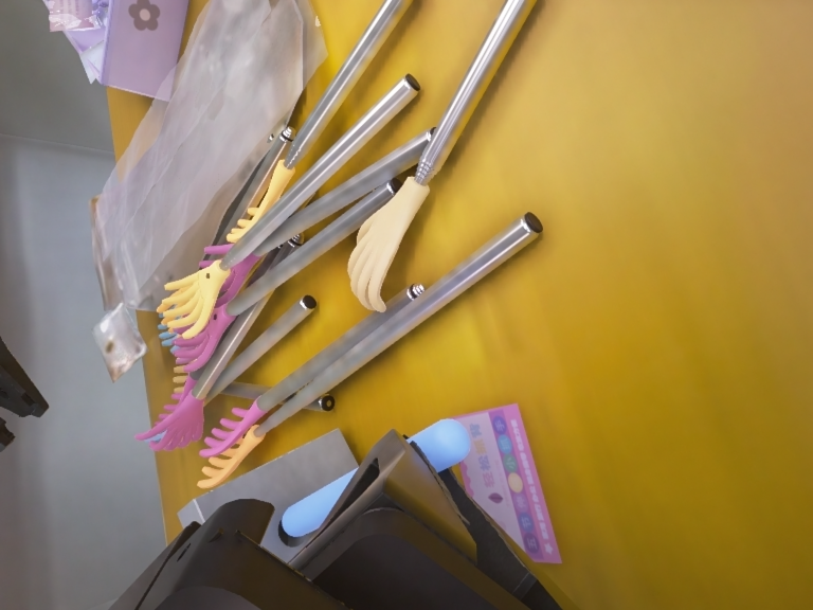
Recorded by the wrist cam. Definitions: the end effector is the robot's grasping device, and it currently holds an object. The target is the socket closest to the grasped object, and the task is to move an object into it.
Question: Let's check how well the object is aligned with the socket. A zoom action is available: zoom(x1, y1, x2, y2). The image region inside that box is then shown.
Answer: zoom(240, 450, 350, 560)
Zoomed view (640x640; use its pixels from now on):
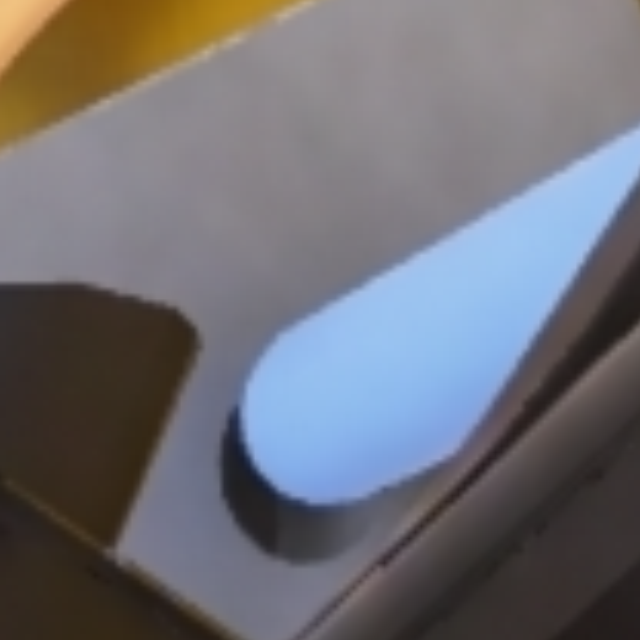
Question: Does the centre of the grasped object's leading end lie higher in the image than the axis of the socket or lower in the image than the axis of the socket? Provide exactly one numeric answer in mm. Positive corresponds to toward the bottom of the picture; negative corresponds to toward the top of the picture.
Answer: -3
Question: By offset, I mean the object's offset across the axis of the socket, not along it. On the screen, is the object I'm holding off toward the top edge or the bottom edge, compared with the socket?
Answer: top
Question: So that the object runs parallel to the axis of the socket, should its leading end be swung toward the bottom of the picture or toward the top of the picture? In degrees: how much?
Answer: Down, 1°
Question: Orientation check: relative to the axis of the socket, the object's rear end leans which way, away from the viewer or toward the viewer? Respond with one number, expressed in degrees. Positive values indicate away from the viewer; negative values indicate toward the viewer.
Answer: -1
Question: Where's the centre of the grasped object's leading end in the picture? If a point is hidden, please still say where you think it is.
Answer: [311, 418]
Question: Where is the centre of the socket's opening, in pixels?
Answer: [304, 464]
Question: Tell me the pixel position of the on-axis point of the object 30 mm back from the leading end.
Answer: [511, 314]
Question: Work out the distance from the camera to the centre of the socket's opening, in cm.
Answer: 23.6 cm
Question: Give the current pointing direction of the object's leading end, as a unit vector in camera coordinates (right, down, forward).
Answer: [-0.59, 0.51, 0.63]
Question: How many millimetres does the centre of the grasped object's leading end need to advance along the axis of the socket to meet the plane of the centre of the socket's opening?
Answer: 3 mm
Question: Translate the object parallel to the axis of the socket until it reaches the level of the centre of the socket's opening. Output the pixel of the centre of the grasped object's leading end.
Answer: [296, 427]
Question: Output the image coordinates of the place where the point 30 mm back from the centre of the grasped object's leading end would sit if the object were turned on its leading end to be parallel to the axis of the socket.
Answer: [513, 305]
